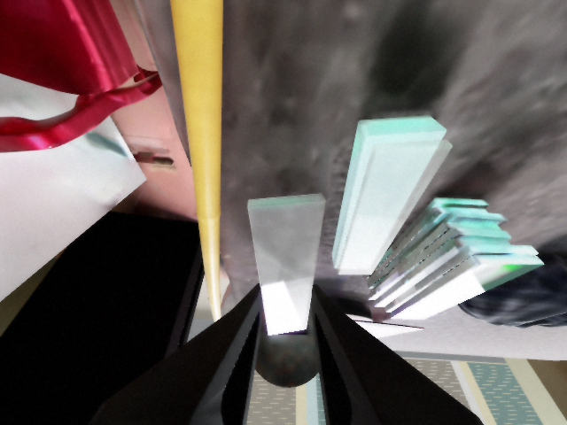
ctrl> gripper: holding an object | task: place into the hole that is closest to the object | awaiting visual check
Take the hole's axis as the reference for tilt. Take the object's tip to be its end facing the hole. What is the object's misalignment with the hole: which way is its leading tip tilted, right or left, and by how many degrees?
Left, 5 degrees

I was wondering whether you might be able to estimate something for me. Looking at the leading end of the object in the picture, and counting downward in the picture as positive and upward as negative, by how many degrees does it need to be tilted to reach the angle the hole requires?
-11°

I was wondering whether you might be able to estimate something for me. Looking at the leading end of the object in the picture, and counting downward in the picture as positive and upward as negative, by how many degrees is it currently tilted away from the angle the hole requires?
+11°

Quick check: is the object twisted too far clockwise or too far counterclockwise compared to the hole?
counterclockwise
